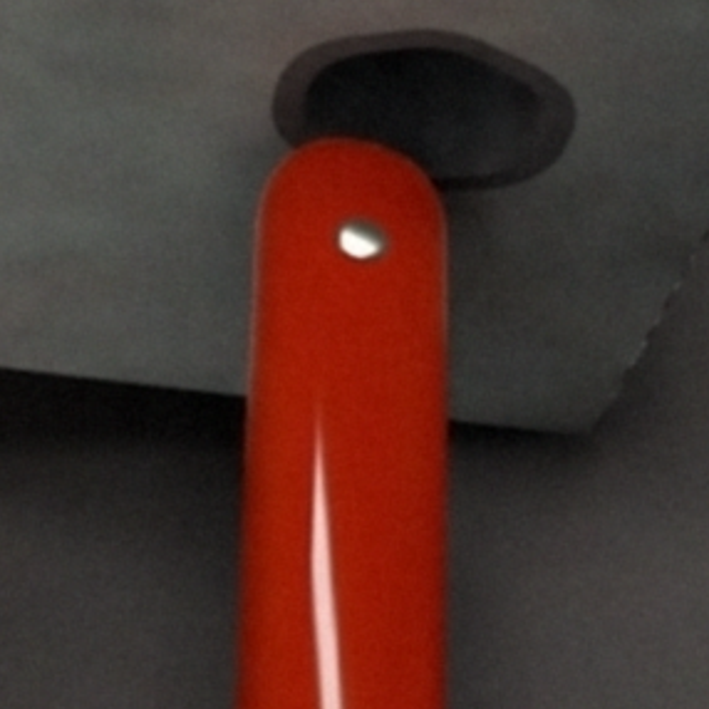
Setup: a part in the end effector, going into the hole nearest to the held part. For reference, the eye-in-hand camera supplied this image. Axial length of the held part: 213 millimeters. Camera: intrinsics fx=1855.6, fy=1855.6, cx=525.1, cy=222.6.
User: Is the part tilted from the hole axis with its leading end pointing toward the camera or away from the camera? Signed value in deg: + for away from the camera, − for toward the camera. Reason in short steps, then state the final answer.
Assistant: Leading end at [353, 155]
50 mm back along its center line: [344, 593]
If it were straight, that would be at [354, 619]
The difference has a component of 24.5 px toward the camera
At about 6.16 px/mm, that's 24.5 / 6.16 = 4.0 mm
Its tail end leans asin(4.0 / 50) = 5° that way, so its leading end points away from the camera
=> +5
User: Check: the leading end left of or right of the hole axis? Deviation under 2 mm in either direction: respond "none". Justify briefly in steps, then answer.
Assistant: Leading end at [353, 155], hole at [425, 116]
Gap along the axis ≈ 0.5 mm
Pushed straight in, it lands at [353, 151]
Its miss has a component of 72.7 px left
Scale that way ≈ 10.39 px/mm
Offset = 72.7 / 10.39 = 7.0 mm
=> left
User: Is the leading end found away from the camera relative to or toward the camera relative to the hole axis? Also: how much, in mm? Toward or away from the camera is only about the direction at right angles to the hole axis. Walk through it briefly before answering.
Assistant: Leading end at [353, 155], hole at [425, 116]
Gap along the axis ≈ 0.5 mm
Pushed straight in, it lands at [353, 151]
Its miss has a component of 34.1 px away from the camera
Scale that way ≈ 7.06 px/mm
Offset = 34.1 / 7.06 = 4.8 mm
=> 4.8 mm away
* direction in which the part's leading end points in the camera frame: [-0.05, -0.71, 0.70]
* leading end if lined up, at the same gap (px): [425, 120]
